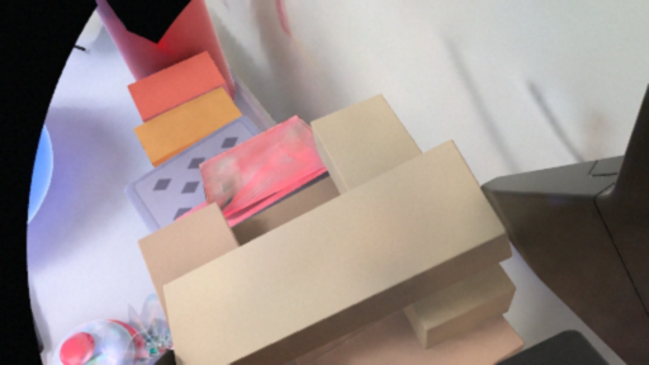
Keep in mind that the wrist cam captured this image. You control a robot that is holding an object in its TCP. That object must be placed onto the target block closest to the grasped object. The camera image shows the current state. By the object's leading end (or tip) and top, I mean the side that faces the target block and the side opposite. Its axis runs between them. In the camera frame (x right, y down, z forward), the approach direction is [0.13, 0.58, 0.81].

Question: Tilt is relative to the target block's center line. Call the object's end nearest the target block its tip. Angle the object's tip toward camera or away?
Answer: toward
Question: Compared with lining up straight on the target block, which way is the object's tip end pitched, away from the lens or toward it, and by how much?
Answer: Away from the lens, 3.8°
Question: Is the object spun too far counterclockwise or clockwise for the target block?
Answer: Clockwise
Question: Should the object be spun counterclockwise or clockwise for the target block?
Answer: Counterclockwise
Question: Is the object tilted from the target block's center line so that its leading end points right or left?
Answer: Right
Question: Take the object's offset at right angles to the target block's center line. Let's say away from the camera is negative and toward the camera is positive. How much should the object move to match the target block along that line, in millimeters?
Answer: -8 mm
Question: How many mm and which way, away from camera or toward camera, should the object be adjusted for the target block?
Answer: 8 mm away from the camera.
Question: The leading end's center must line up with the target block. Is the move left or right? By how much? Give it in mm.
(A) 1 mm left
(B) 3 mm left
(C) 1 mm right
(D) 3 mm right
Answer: B
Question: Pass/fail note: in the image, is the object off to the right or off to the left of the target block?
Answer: Off to the right
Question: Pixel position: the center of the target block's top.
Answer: (333, 296)
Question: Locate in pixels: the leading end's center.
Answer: (340, 281)
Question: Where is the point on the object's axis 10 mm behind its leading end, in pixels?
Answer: (325, 268)
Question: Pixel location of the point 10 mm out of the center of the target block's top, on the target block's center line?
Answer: (328, 281)
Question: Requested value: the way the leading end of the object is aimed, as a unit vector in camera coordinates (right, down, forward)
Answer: [0.36, 0.44, 0.82]
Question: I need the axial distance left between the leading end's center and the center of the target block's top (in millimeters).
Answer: 25 mm
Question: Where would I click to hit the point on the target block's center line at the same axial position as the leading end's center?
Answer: (321, 255)
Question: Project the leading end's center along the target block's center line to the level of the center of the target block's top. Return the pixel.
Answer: (350, 320)
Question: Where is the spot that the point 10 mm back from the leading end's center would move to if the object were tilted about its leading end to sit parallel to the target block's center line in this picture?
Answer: (335, 261)
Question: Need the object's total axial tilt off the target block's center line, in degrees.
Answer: 15.2°
